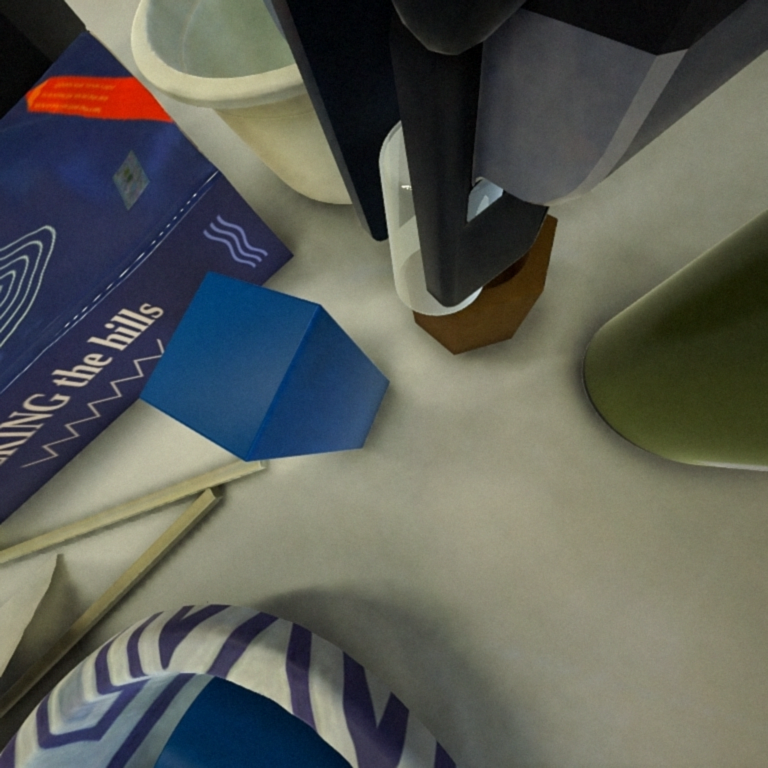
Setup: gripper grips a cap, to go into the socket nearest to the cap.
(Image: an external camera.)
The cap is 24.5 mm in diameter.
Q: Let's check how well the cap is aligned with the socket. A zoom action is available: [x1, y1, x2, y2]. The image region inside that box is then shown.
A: [280, 150, 580, 450]
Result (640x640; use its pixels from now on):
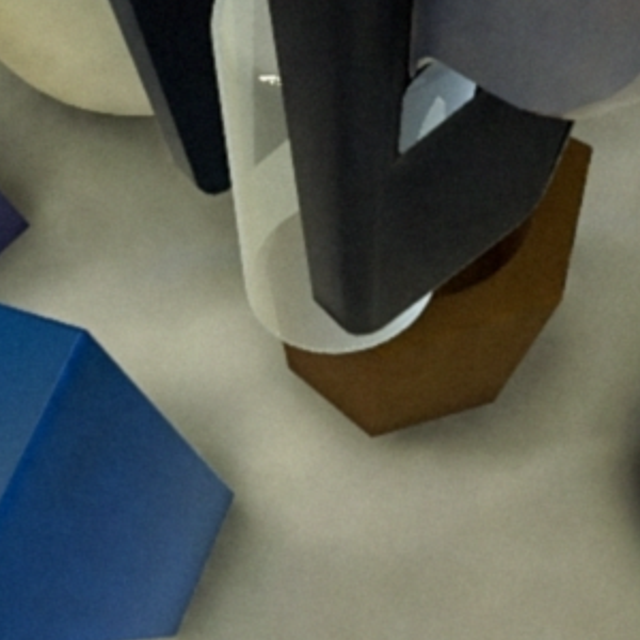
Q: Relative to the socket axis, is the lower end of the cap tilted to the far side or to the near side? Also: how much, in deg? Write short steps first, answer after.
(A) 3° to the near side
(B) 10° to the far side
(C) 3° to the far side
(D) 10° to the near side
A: Lower end at (337, 271)
10 mm back along its center line: (340, 211)
If it were straight, that would be at (336, 214)
The difference has a component of 3.6 px to the far side
At about 7.61 px/mm, that's 3.6 / 7.61 = 0.5 mm
Its top leans asin(0.5 / 10) = 3° that way, so its lower end points to the near side
=> A
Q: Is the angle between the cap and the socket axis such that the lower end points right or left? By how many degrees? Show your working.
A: Lower end at (337, 271)
10 mm back along its center line: (340, 211)
If it were straight, that would be at (336, 214)
The difference has a component of 4.0 px right
At about 8.99 px/mm, that's 4.0 / 8.99 = 0.4 mm
Its top leans asin(0.4 / 10) = 2° that way, so its lower end points left
=> left, 2°
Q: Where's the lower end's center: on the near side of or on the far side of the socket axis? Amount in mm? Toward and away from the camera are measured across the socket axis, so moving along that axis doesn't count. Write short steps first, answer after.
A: Lower end at (337, 271), socket at (421, 207)
Gap along the axis ≈ 1.4 mm
Pushed straight in, it lands at (337, 277)
Its miss has a component of 67.3 px to the near side
Scale that way ≈ 6.53 px/mm
Offset = 67.3 / 6.53 = 10.3 mm
=> near side, 10.3 mm
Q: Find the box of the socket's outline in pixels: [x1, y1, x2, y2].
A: [316, 121, 535, 299]
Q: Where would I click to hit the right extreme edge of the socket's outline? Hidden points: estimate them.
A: (536, 201)
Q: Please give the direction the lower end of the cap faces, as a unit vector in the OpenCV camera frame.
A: [0.18, 0.27, 0.95]
